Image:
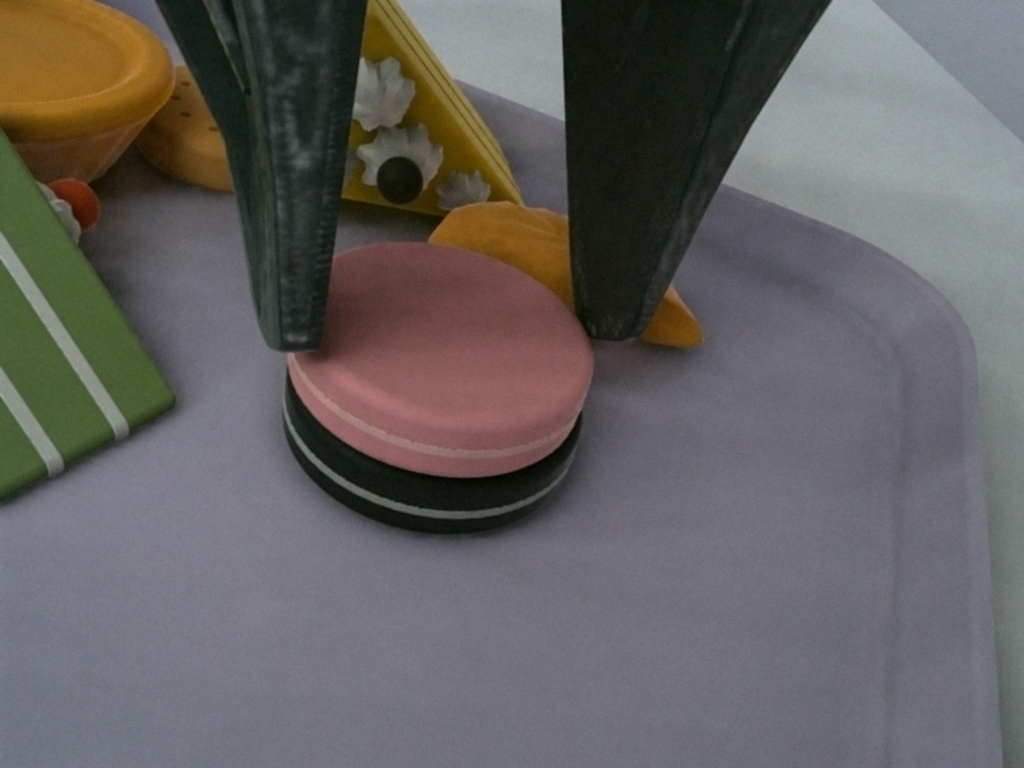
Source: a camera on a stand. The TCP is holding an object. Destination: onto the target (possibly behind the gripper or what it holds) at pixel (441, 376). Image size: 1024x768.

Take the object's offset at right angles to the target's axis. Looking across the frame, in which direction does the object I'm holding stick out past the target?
To the left.
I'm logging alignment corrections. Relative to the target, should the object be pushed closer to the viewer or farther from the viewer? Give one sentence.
It should be pushed farther from the viewer.
